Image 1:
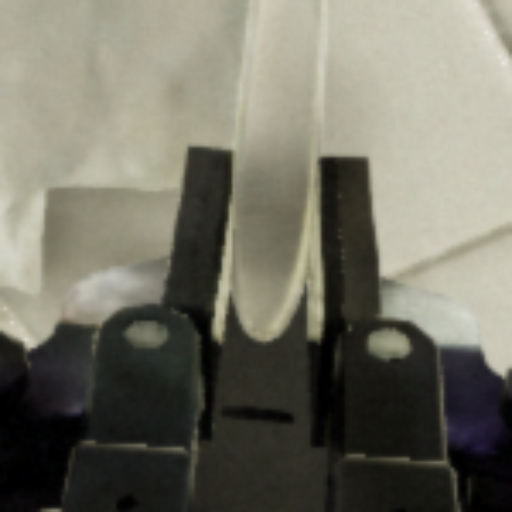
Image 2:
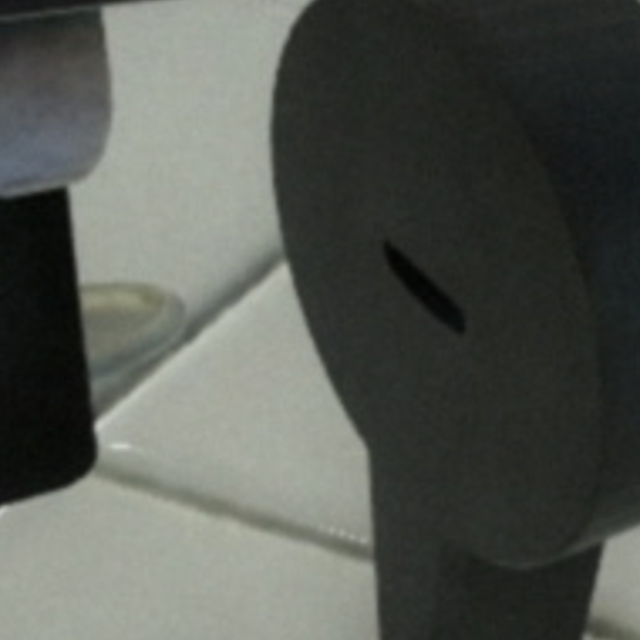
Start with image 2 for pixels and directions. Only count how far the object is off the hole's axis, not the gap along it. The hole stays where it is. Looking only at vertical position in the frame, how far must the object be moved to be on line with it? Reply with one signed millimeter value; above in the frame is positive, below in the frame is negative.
-3 mm
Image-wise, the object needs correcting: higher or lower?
Lower
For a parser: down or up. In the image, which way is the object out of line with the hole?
up
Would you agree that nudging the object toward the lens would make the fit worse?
Yes
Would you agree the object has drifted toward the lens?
Yes
